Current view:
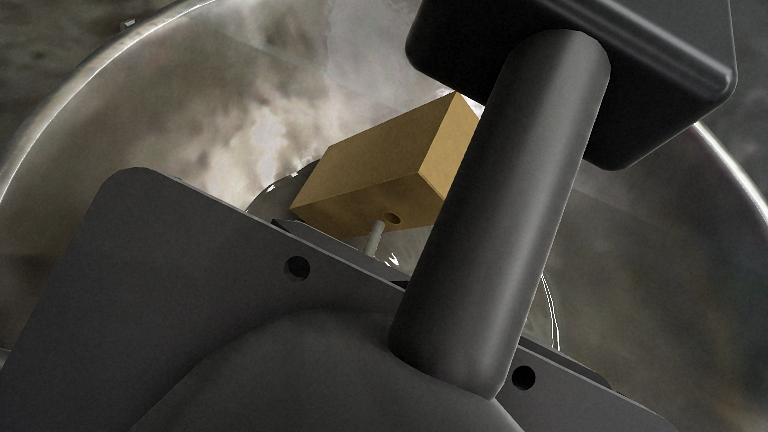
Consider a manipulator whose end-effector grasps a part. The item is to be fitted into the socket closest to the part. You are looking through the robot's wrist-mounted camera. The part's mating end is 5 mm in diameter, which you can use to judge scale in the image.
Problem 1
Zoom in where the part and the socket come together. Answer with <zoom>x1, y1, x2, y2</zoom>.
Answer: <zoom>360, 170, 460, 270</zoom>
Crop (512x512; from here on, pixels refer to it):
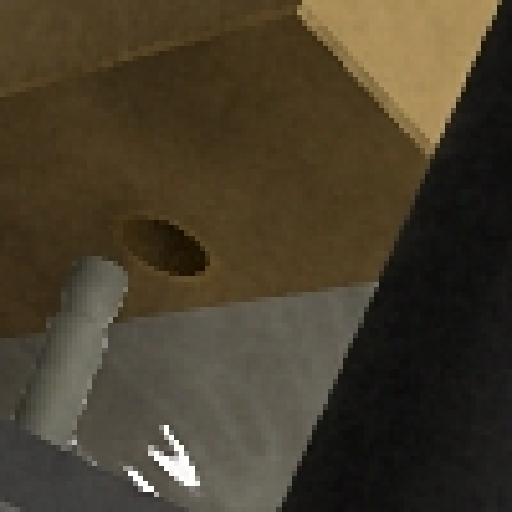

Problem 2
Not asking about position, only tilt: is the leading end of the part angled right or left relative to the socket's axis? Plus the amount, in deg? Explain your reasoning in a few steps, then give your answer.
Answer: Leading end at [101, 271]
10 mm back along its center line: [62, 373]
If it were straight, that would be at [53, 368]
The difference has a component of 10.5 px right
At about 12.23 px/mm, that's 10.5 / 12.23 = 0.9 mm
Its tail end leans asin(0.9 / 10) = 5° that way, so its leading end points left
=> 5° left

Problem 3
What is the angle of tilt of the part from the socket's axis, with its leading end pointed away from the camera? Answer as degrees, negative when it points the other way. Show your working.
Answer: Leading end at [101, 271]
10 mm back along its center line: [62, 373]
If it were straight, that would be at [53, 368]
The difference has a component of 1.2 px farther from the camera
At about 5.24 px/mm, that's 1.2 / 5.24 = 0.2 mm
Its tail end leans asin(0.2 / 10) = 1° that way, so its leading end points closer to the camera
=> -1

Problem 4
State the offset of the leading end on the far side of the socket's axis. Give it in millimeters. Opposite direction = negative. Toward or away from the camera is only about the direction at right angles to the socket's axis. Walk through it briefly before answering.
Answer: Leading end at [101, 271], socket at [164, 247]
Gap along the axis ≈ 7.2 mm
Pushed straight in, it lands at [134, 205]
Its miss has a component of 25.0 px closer to the camera
Scale that way ≈ 5.74 px/mm
Offset = 25.0 / 5.74 = 4.4 mm
=> -4.4

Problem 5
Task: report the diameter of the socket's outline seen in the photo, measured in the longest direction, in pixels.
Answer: 95

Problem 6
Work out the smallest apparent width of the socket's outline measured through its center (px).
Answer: 46

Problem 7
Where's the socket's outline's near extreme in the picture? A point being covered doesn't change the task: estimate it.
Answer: [174, 226]

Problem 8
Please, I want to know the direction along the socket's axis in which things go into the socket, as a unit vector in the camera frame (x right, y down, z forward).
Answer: [0.39, -0.78, 0.49]

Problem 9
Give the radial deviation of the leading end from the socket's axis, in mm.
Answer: 5.8
